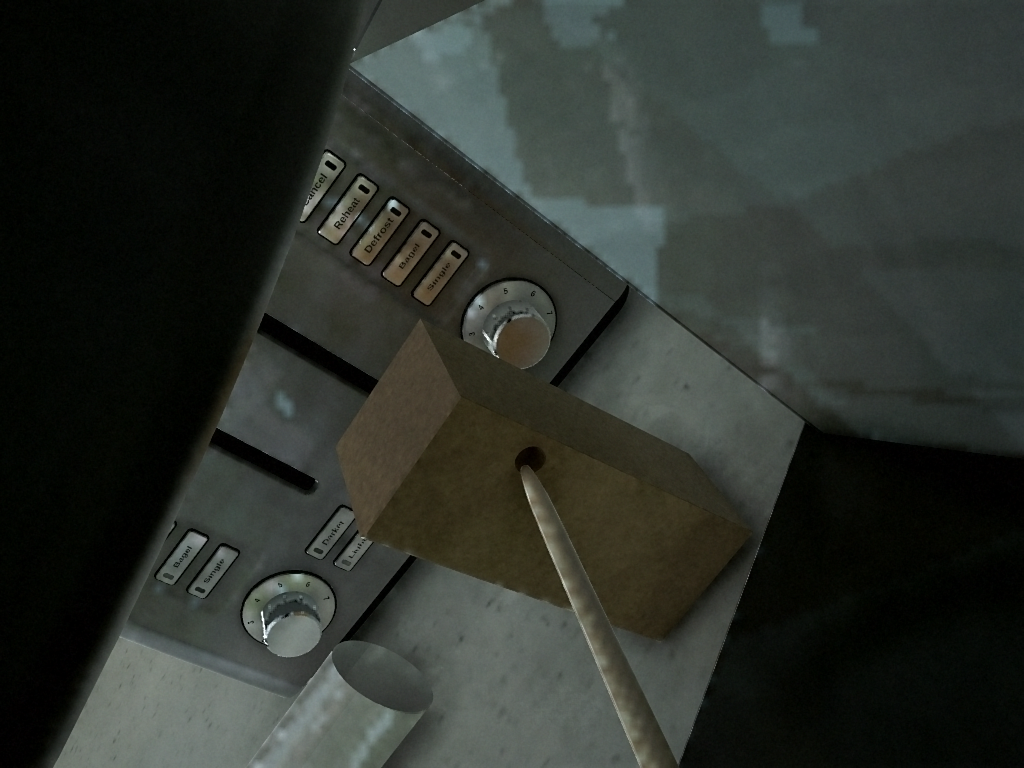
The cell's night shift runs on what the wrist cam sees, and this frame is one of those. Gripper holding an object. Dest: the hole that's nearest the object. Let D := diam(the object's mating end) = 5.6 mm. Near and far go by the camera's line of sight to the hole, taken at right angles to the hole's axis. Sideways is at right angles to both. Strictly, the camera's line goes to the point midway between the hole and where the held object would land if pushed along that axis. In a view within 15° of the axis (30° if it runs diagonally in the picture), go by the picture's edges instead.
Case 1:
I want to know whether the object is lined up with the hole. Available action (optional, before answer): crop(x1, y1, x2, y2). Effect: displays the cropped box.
crop(470, 430, 570, 530)
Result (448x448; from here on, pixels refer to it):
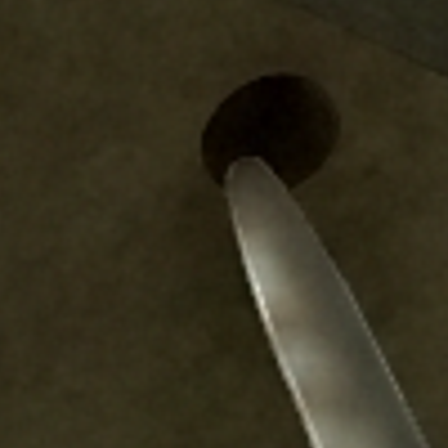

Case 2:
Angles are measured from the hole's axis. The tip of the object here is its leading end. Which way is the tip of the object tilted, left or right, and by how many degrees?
Right, 2.8 degrees

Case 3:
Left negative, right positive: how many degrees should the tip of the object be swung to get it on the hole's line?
-2.8°

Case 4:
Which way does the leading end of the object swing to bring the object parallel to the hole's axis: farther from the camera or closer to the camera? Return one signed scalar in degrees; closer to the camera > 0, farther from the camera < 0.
3.6

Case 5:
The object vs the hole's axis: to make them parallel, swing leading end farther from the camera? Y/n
no

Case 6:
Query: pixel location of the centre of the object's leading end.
[244, 169]

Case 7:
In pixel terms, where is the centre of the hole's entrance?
[270, 135]

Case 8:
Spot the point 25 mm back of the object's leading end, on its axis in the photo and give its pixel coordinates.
[357, 421]

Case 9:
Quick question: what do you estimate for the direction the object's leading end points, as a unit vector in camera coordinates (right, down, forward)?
[-0.23, -0.46, 0.86]

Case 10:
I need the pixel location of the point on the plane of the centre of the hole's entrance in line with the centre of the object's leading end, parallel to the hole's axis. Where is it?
[237, 157]
